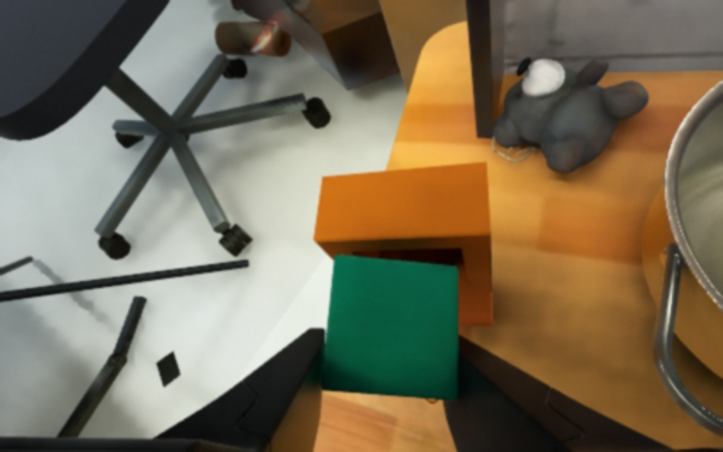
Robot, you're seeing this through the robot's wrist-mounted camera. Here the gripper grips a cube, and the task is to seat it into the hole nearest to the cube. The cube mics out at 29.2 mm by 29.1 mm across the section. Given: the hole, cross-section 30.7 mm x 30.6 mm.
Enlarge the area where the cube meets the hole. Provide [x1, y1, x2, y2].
[170, 72, 550, 452]
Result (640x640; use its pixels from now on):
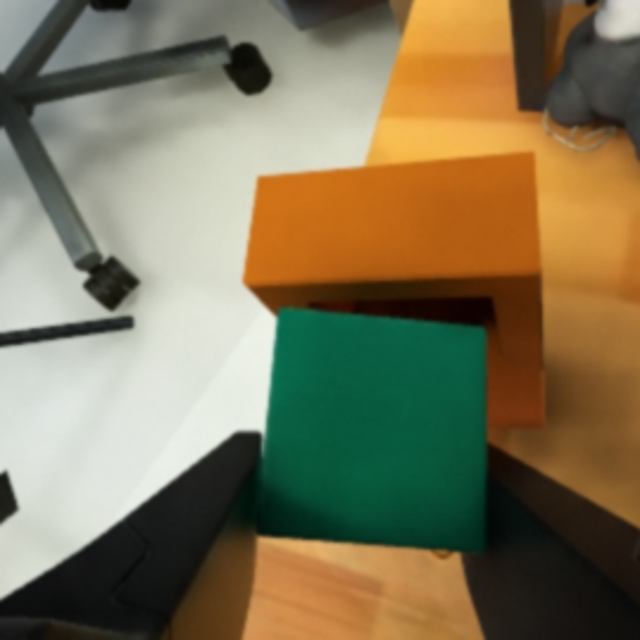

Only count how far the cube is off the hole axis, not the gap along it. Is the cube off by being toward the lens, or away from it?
Toward the lens, 16 mm.

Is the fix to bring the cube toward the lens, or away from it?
Away from the lens, 16 mm.

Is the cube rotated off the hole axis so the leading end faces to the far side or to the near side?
near side

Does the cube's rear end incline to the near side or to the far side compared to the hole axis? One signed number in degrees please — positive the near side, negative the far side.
-5.4

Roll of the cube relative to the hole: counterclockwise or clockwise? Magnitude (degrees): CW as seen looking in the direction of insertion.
22.2° clockwise

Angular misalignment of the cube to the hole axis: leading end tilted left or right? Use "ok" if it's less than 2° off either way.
ok

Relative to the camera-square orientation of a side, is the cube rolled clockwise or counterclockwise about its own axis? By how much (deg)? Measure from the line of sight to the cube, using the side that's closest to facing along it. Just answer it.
8.0° clockwise
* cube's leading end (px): (368, 338)
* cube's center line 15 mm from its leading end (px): (362, 436)
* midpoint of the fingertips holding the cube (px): (343, 467)
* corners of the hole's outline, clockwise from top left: (305, 302), (492, 296), (503, 355), (350, 357)
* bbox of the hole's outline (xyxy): [305, 296, 503, 357]
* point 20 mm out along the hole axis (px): (408, 442)
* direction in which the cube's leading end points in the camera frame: [0.08, -0.94, 0.33]
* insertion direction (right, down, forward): [0.08, -0.90, 0.42]
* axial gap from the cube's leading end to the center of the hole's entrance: 0.007 m
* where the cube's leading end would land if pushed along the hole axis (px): (370, 295)
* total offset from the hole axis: 0.018 m
